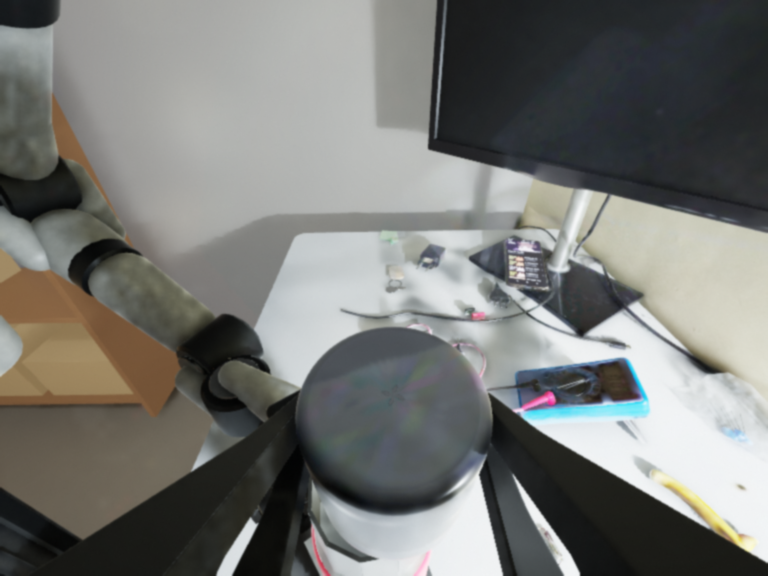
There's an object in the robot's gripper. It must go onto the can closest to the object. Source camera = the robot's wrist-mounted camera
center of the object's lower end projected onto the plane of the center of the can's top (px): [392, 473]
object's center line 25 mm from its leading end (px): [393, 437]
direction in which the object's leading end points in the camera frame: [0.02, 0.74, 0.67]
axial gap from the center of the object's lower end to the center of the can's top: 0.54 cm
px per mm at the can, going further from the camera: 2.9

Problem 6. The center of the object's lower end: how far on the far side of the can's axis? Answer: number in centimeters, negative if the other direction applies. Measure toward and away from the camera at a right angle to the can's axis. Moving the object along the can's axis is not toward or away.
0.24

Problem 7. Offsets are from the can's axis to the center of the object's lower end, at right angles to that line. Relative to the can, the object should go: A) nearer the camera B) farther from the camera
A
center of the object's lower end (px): [392, 466]

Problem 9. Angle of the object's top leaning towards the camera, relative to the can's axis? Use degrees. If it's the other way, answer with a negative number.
6

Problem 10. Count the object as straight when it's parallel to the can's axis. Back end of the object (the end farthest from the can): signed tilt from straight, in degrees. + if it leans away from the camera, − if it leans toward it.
-6°

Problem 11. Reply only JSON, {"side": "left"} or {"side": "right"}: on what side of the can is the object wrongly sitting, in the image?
{"side": "right"}

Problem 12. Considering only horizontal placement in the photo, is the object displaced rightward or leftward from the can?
It's displaced rightward.
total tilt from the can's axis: 6°
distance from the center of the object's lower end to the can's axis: 0.86 cm
